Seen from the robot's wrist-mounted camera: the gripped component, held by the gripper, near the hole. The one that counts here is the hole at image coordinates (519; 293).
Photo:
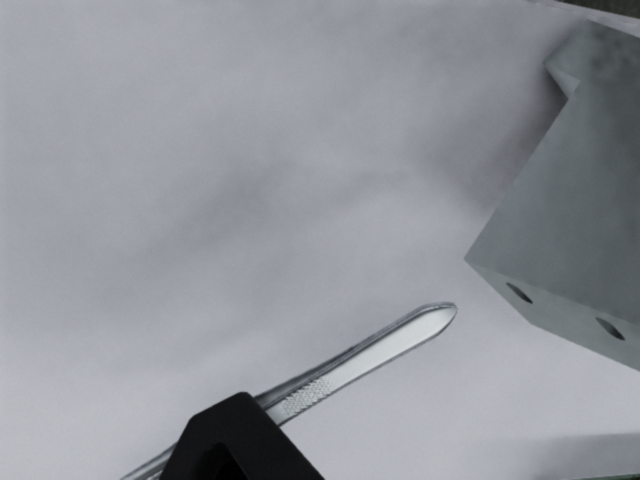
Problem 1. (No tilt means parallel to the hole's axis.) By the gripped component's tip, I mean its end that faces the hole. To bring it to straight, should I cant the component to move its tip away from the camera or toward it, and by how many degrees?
Tip away from the camera, 4°
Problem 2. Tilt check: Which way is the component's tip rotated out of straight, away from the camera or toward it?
The tip is rotated 4° toward the camera.
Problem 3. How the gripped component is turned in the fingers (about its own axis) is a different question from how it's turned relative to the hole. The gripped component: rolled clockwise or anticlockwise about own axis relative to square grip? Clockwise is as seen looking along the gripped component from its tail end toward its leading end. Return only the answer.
Anticlockwise
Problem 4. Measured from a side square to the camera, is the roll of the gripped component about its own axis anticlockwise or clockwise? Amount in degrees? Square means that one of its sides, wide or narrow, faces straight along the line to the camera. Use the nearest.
Clockwise, 31 degrees
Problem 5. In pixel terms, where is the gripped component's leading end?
[455, 306]
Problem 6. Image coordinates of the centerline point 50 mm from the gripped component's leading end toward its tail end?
[253, 420]
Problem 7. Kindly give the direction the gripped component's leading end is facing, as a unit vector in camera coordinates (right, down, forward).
[0.86, -0.50, -0.05]
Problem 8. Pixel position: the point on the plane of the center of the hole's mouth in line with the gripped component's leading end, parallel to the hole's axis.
[480, 267]
